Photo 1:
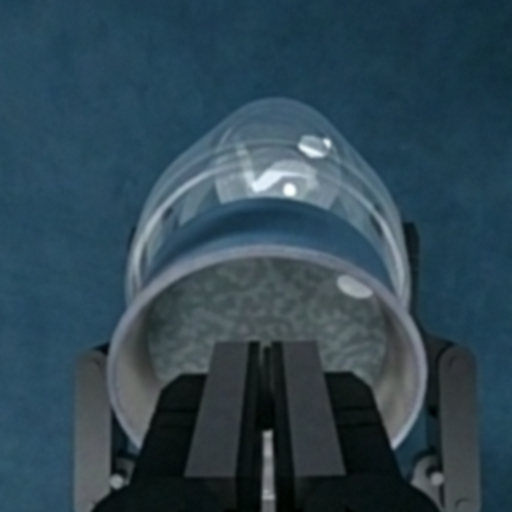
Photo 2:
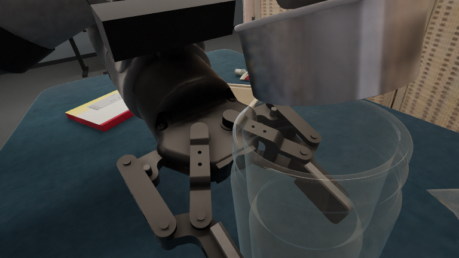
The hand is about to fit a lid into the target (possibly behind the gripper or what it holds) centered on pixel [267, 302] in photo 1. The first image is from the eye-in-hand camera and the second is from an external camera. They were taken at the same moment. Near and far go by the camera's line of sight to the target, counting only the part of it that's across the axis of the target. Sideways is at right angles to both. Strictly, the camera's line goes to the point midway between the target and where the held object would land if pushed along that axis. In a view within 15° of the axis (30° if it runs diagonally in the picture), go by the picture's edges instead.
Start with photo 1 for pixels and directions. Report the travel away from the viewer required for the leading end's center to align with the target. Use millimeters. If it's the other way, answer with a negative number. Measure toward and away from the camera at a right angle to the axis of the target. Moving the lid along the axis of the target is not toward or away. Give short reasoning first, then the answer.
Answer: Photo 1: leading end at (267, 320), target at (267, 302)
Photo 2: leading end at (324, 79), target at (313, 124)
Let g be the gap along the axis, d the offset away from photo 1's camera, and s the offset to the right in photo 1
s ≈ 0.2 mm
In photo 1 it looks 3.4 mm out along the axis: 0.33 g + 0.94 d = 3.4
In photo 2 it looks 14.7 mm out along the axis: 0.86 g + 0.33 d - 0.39 s = 14.7
Solving: g = 18.3 mm, d = -2.8 mm
Final answer: 2.8
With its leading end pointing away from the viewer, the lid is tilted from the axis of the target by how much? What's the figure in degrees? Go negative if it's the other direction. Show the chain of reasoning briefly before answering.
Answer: Leading end at (267, 320)
30 mm back along its center line: (267, 428)
If it were straight, that would be at (262, 396)
The difference has a component of 33.9 px away from the viewer
At about 5.89 px/mm, that's 33.9 / 5.89 = 5.8 mm
Its back end leans asin(5.8 / 30) = 11° that way, so its leading end points toward the viewer
Final answer: -11
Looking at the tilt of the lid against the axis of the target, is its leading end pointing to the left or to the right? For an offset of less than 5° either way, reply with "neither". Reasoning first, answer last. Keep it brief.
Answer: Leading end at (267, 320)
30 mm back along its center line: (267, 428)
If it were straight, that would be at (262, 396)
The difference has a component of 6.3 px to the right
At about 6.78 px/mm, that's 6.3 / 6.78 = 0.9 mm
Its back end leans asin(0.9 / 30) = 2° that way, so its leading end points to the left
Final answer: neither
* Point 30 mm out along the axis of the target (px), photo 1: (263, 360)
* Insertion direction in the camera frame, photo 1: [0.01, -0.49, 0.87]
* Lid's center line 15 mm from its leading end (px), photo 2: (321, 30)
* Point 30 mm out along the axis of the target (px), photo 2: (321, 40)
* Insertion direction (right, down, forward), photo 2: [0.11, 0.84, 0.53]
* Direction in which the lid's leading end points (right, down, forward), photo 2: [0.23, 0.90, 0.38]
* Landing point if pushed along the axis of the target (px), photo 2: (318, 127)
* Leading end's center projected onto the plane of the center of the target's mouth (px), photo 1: (269, 289)
